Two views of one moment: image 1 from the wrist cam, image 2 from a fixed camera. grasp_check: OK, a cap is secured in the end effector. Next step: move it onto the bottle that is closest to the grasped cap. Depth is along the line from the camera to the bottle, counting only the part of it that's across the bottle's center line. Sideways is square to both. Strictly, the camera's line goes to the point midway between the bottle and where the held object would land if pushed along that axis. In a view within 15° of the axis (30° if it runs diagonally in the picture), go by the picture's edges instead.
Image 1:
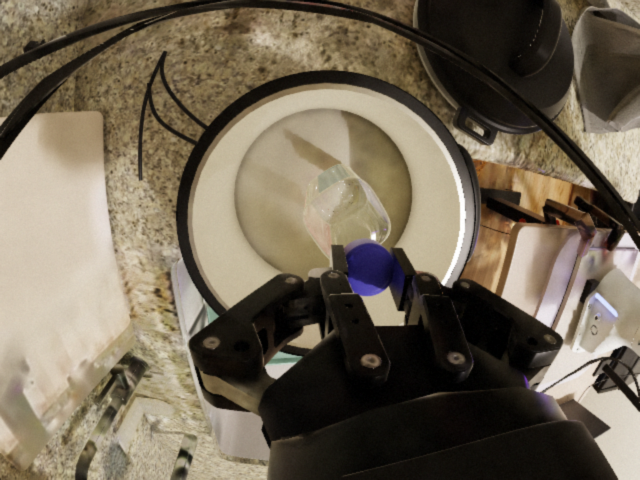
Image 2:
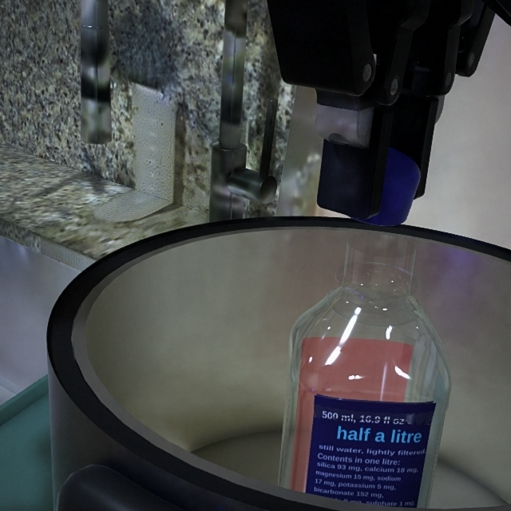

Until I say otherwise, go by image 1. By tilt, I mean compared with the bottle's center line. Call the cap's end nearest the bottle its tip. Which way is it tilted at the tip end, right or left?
left
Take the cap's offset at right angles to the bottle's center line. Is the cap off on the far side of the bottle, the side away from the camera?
Yes
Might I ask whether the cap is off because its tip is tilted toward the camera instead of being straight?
No
